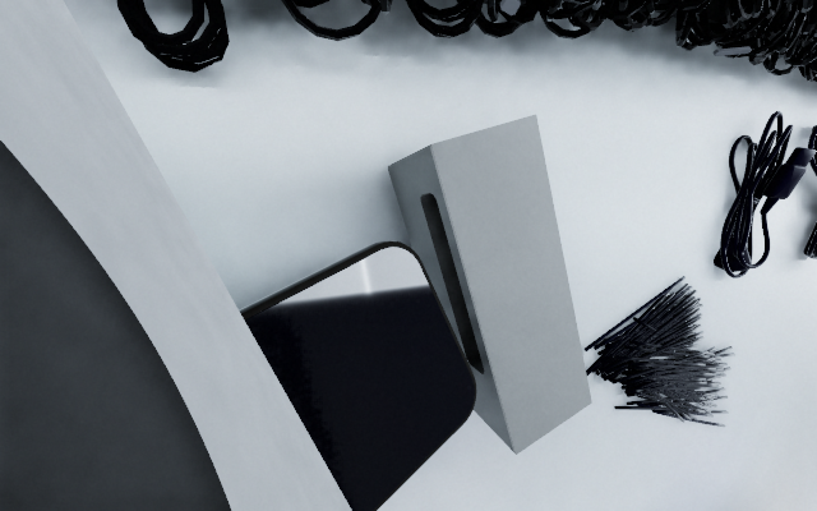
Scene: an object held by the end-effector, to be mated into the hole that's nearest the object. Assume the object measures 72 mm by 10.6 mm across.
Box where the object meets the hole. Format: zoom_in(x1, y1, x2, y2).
zoom_in(190, 71, 630, 511)
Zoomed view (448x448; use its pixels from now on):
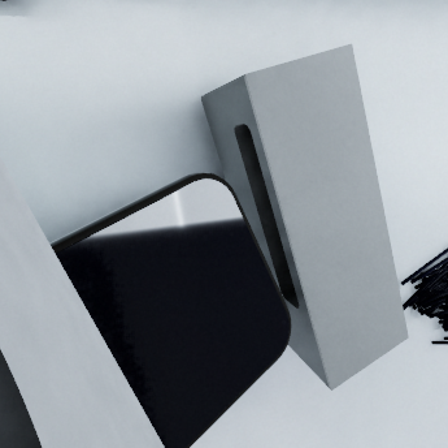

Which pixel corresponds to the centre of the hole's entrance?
(267,220)

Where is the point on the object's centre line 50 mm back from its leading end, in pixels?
(133,340)

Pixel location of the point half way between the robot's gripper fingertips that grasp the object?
(68,381)

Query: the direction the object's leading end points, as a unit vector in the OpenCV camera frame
[0.77, -0.43, 0.47]

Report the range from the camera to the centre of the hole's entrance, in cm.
12.4 cm

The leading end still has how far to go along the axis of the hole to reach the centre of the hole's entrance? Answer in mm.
9.3 mm

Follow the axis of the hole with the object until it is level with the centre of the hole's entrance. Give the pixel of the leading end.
(278,240)

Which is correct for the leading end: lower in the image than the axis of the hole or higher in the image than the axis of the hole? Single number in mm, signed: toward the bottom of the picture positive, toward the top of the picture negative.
8.4

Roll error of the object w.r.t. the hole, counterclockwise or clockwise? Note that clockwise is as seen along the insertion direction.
counterclockwise

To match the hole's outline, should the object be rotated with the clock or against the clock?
with

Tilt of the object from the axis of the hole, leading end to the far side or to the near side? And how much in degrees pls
far side, 10°

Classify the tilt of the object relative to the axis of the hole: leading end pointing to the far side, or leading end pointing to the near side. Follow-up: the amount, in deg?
far side, 10°

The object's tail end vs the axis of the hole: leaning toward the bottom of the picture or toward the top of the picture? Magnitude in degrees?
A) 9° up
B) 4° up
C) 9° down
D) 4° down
C

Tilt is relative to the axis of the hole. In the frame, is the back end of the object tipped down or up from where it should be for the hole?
down

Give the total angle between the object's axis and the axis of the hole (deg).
13°
